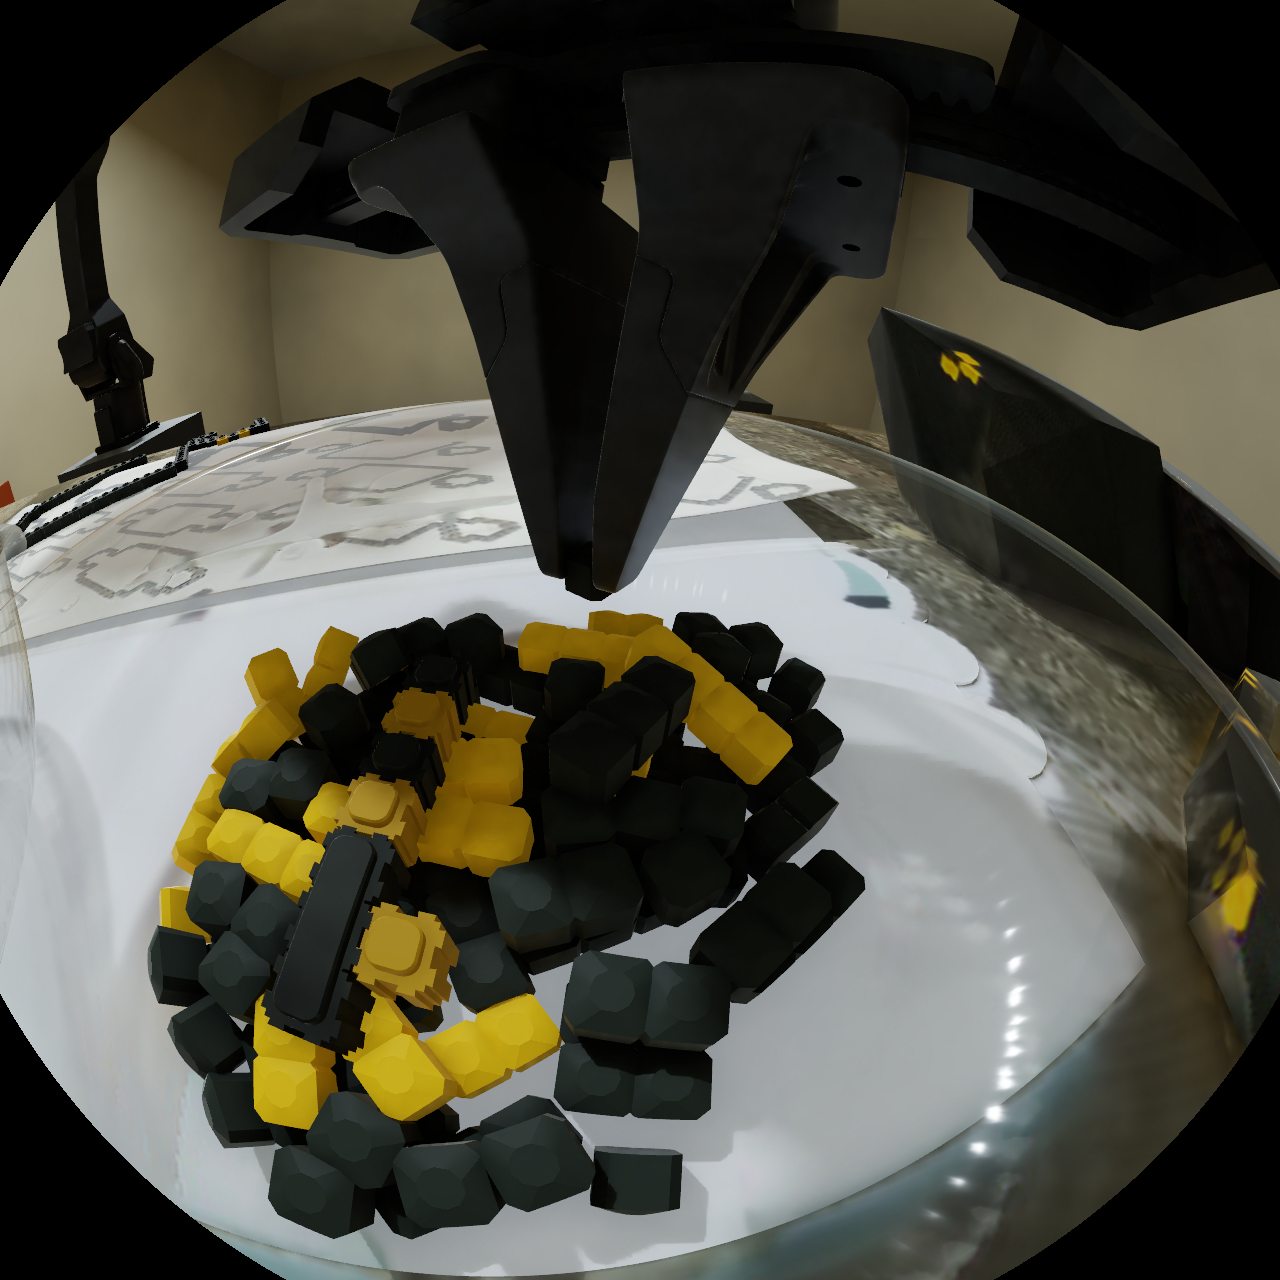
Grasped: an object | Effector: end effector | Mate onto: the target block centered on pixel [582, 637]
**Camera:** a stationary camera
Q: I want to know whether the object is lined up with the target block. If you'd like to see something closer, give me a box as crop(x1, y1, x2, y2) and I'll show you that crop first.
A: crop(430, 460, 700, 730)
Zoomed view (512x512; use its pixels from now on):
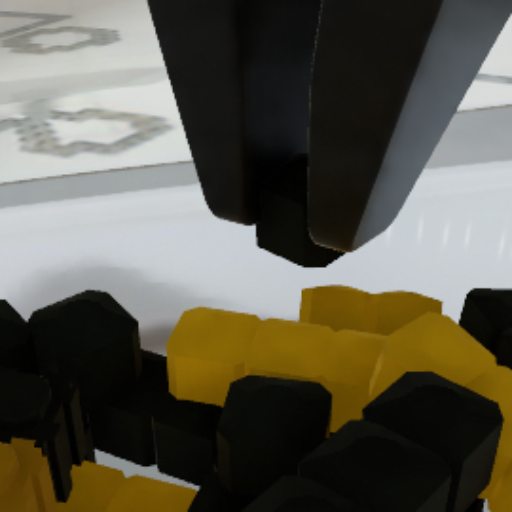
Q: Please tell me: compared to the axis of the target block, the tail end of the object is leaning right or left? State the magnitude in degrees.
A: left, 3°
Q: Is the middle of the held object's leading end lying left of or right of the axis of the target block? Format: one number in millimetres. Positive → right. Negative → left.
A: 1.5
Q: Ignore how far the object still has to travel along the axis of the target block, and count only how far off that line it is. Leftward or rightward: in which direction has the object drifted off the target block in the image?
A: Rightward
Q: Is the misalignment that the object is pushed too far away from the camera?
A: Yes
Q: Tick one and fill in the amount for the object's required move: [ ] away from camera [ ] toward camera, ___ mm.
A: Toward camera, 10.7 mm
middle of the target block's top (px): (289, 337)
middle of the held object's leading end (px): (310, 238)
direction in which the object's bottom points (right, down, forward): [-0.04, 0.79, 0.61]
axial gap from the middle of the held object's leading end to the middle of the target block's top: 3.5 mm
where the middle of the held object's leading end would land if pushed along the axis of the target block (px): (309, 269)
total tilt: 3°
